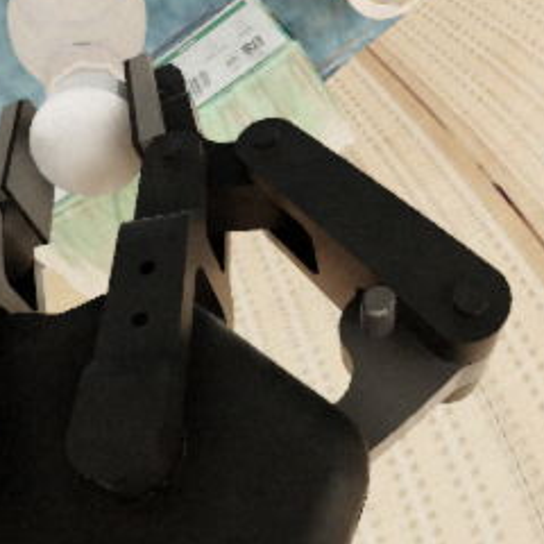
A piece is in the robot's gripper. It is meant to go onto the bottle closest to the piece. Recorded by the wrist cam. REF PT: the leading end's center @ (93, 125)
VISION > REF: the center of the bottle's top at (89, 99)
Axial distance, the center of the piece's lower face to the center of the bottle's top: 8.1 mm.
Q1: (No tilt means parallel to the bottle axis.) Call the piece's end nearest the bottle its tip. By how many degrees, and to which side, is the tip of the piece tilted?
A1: 10° to the right
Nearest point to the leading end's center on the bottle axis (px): (91, 114)
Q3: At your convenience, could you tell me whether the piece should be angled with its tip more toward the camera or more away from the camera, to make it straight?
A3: Toward
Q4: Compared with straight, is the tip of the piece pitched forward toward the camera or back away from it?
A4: The tip is pitched back away from the camera.
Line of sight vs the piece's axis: 23°
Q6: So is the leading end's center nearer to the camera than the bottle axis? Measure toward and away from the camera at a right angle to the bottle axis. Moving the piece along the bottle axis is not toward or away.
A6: No
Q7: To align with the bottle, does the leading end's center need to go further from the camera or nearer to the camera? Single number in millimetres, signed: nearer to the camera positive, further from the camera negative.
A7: +4
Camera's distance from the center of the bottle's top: 15.4 cm
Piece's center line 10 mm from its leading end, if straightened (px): (96, 146)
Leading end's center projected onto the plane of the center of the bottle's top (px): (91, 110)
